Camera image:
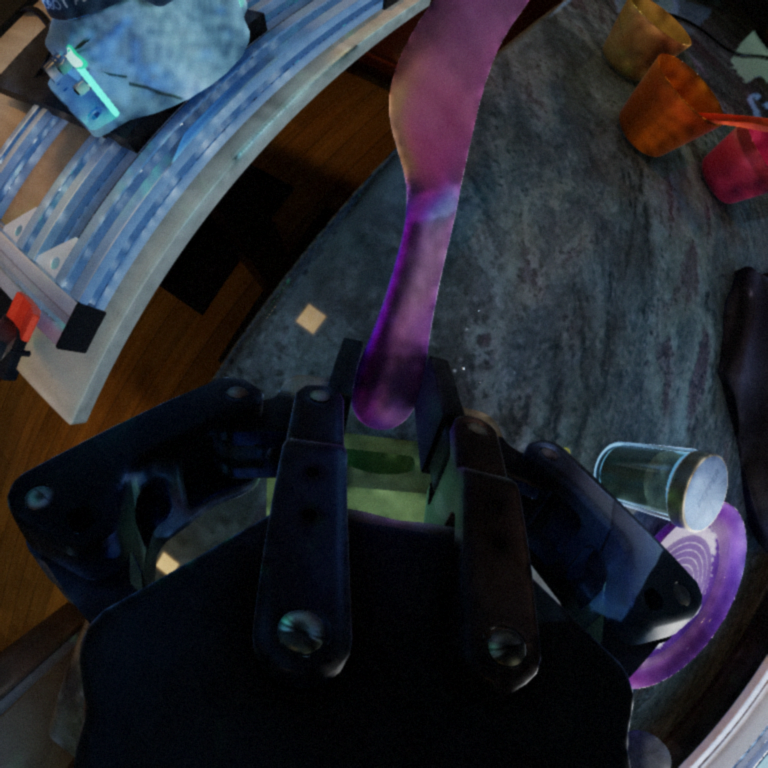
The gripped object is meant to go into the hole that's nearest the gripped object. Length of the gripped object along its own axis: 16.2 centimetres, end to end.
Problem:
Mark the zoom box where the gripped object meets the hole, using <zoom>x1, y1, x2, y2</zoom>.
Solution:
<zoom>200, 180, 570, 550</zoom>
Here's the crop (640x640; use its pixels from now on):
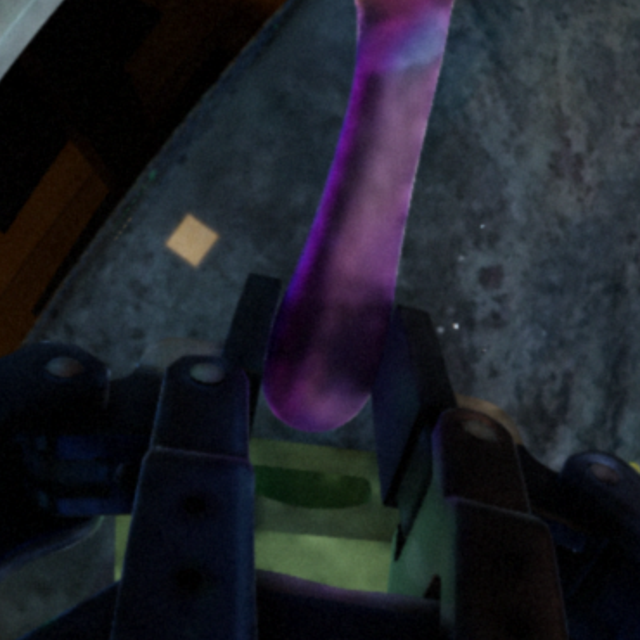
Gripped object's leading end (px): [309, 422]
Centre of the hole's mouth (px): [312, 489]
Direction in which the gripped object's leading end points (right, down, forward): [-0.18, 0.77, 0.62]
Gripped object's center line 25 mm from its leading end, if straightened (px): [334, 321]
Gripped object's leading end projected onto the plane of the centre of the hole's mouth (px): [295, 480]

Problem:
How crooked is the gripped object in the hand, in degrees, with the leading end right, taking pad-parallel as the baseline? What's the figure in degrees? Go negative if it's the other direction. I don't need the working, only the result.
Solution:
+2

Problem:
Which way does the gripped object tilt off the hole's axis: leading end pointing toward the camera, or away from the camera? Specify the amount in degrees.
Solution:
Away, 10 degrees

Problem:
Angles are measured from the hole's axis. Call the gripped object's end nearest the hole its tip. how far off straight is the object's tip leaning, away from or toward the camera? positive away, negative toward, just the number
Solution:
+10°

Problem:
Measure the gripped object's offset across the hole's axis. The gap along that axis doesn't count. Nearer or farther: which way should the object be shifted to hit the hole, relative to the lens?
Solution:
Nearer

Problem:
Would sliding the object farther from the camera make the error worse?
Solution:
Yes
